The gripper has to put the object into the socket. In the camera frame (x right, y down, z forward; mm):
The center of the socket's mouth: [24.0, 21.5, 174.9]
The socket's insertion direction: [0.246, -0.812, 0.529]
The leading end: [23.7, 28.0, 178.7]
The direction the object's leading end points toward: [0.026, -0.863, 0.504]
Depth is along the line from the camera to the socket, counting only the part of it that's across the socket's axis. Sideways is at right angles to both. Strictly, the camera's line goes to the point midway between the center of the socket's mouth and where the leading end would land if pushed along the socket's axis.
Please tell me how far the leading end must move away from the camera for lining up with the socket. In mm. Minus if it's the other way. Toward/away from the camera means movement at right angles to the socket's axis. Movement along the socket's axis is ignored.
-6.7
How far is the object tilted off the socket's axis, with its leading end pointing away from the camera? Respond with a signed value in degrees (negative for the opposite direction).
-3
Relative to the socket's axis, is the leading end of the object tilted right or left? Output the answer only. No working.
Left
